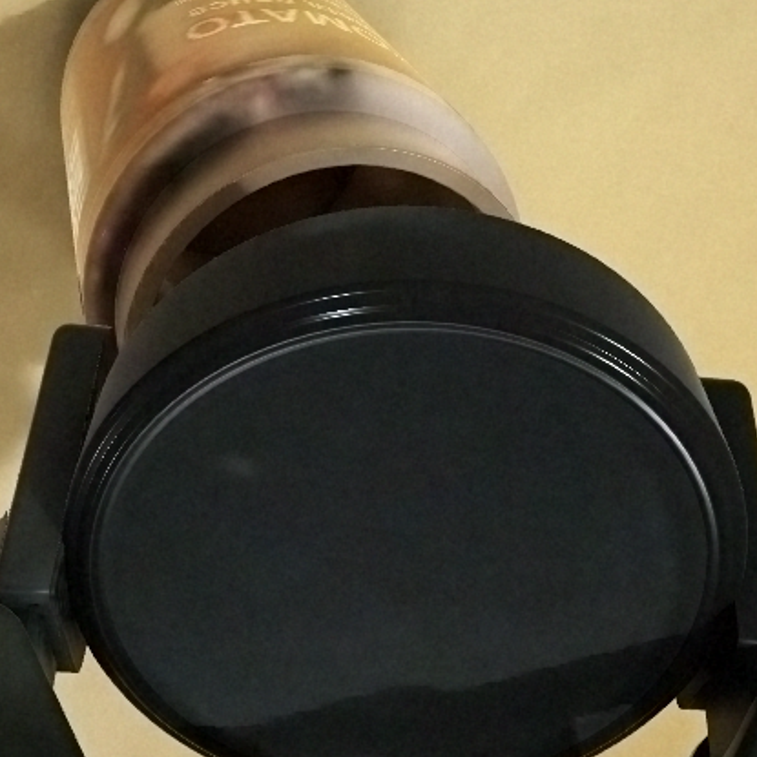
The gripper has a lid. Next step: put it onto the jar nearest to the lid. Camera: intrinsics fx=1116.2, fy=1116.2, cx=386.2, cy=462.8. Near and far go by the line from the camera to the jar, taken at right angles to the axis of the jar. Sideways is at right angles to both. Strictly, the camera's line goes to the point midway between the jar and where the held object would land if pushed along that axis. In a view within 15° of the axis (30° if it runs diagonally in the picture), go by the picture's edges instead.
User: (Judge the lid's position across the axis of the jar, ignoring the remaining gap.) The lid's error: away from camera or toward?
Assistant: Toward the camera.

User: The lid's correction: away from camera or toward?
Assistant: Away from the camera.

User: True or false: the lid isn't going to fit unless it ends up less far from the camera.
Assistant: False

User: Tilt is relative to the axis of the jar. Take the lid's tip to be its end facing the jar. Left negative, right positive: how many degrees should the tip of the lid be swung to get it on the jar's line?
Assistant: -14°

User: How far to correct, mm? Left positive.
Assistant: -0.9 mm

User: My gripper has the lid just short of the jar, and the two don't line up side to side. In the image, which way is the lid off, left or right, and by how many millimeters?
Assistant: Left, 0.9 mm
